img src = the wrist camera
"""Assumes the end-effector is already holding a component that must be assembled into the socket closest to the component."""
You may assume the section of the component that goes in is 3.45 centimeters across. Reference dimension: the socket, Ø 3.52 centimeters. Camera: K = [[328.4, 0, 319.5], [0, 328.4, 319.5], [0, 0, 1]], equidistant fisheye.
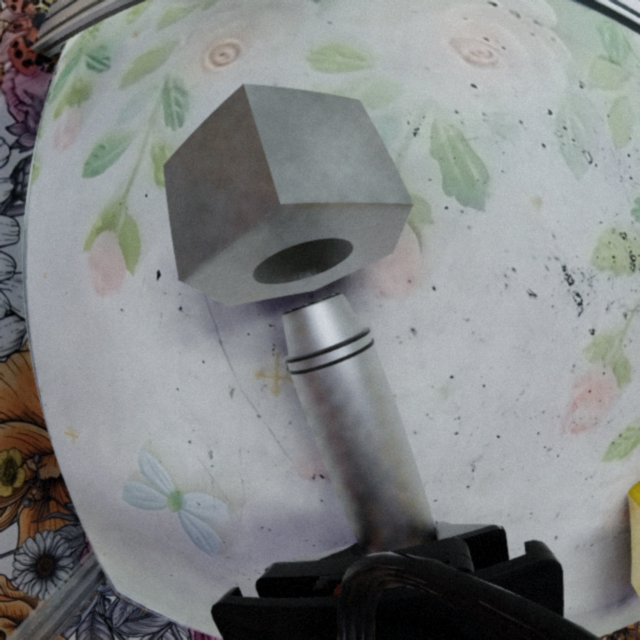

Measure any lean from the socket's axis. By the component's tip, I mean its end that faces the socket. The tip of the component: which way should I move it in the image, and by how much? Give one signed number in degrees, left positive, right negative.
-3°
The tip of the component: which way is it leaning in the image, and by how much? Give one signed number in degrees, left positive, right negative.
3°
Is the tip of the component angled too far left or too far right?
Too far left
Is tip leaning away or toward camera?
toward
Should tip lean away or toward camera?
away
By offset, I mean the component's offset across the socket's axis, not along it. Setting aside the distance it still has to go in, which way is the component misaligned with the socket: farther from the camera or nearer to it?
Farther
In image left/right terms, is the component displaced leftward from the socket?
Yes
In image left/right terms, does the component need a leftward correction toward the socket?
No
